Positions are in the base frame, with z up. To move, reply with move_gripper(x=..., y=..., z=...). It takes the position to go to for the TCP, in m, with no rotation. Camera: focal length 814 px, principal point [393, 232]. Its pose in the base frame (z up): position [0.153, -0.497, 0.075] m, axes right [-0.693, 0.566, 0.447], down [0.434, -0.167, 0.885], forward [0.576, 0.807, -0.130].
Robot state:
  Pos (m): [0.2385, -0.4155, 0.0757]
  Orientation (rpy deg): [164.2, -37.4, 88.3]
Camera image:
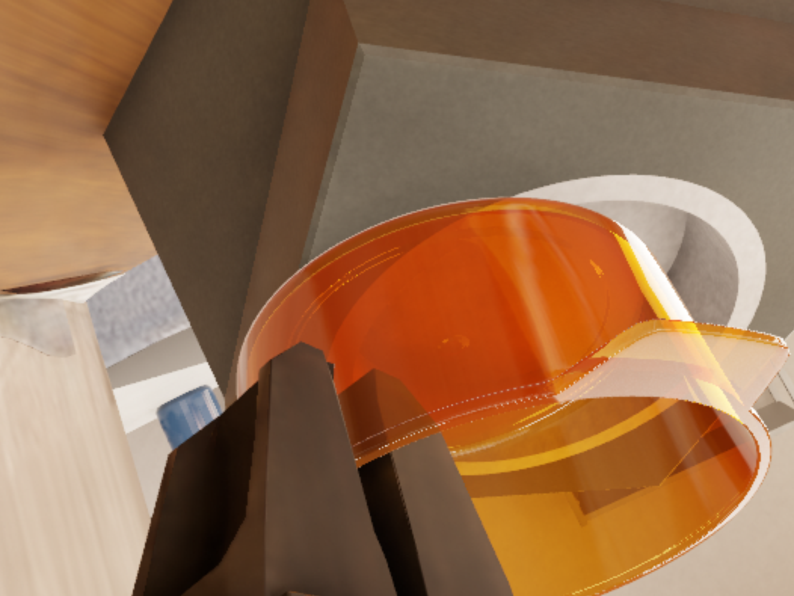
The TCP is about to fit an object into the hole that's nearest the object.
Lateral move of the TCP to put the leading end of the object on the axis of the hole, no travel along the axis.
move_gripper(x=0.2332, y=-0.3939, z=0.0894)

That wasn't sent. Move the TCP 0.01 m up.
move_gripper(x=0.2385, y=-0.4155, z=0.0857)
